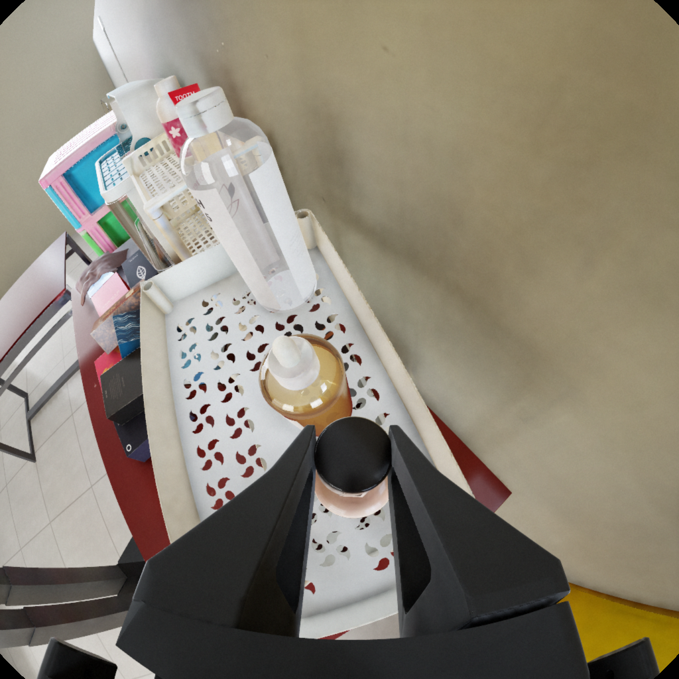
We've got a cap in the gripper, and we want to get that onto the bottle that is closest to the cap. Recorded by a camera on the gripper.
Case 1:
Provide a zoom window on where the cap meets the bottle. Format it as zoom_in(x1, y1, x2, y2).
zoom_in(290, 420, 390, 520)
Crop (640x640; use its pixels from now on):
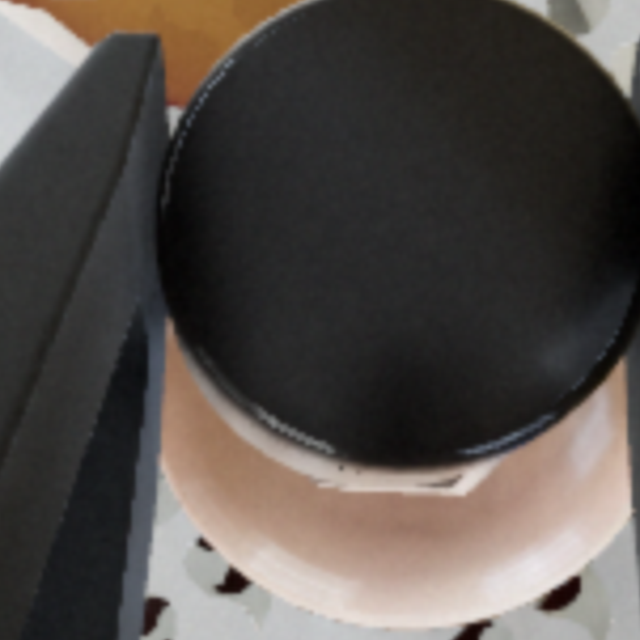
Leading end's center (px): [387, 272]
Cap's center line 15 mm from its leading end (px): [389, 236]
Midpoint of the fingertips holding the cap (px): [398, 116]
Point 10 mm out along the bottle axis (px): [373, 316]
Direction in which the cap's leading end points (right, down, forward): [0.02, 0.49, 0.87]
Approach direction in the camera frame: [0.12, 0.48, 0.87]

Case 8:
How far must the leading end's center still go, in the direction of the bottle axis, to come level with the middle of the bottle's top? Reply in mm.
Unclear from nearly end-on: about 0 to 14 mm. A look from the side would settle it.
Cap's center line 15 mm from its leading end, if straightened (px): [361, 240]
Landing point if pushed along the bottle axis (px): [397, 285]
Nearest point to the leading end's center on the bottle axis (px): [378, 321]

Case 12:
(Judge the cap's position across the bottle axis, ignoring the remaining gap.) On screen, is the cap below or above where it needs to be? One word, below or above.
above

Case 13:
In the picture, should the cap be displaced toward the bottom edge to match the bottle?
Yes

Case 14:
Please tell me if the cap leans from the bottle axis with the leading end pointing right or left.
Left

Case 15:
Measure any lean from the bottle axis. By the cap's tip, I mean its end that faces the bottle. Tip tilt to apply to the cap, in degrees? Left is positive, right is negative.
-6°
